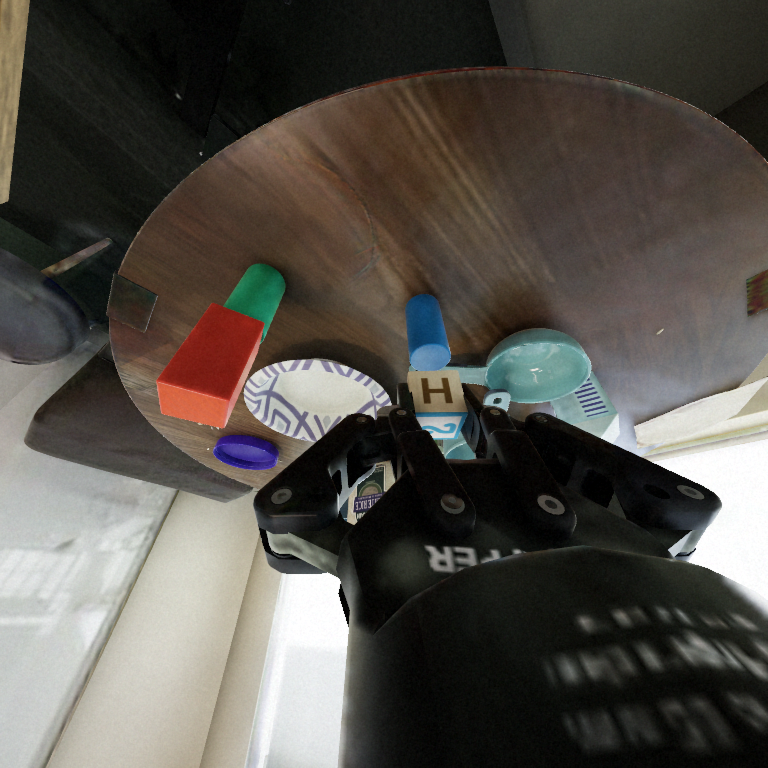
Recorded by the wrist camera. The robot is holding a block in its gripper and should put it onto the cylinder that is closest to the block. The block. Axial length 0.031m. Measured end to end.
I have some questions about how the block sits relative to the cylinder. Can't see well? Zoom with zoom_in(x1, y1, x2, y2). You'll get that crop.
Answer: zoom_in(370, 330, 500, 460)
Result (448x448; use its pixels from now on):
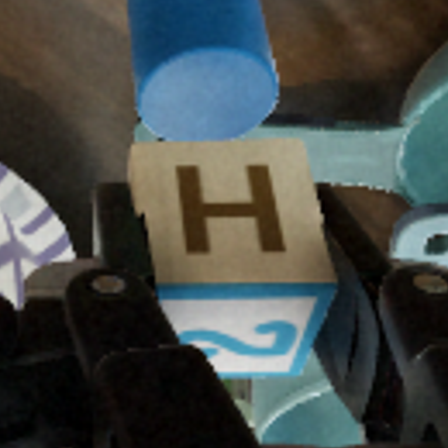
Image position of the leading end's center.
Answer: [206, 189]
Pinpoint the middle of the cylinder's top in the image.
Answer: [207, 100]
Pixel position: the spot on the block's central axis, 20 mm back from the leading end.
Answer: [220, 281]
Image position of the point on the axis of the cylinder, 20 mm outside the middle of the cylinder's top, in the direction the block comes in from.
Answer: [218, 175]
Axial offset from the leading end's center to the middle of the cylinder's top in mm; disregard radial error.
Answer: 25.6 mm
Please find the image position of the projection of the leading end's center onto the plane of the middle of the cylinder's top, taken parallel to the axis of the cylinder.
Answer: [192, 91]
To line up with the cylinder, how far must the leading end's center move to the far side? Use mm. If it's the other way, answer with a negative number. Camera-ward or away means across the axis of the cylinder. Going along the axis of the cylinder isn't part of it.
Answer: +3.3
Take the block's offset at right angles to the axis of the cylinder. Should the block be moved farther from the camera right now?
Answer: Yes
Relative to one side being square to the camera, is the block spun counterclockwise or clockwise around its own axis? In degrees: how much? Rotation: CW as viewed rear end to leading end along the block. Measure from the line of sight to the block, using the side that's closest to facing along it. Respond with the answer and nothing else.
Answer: 11 degrees clockwise
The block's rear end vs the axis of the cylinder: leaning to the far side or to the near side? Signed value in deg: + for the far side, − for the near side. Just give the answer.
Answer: +1
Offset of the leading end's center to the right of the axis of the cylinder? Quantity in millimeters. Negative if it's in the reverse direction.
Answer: -2.6
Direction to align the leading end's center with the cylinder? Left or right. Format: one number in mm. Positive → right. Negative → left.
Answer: +2.6
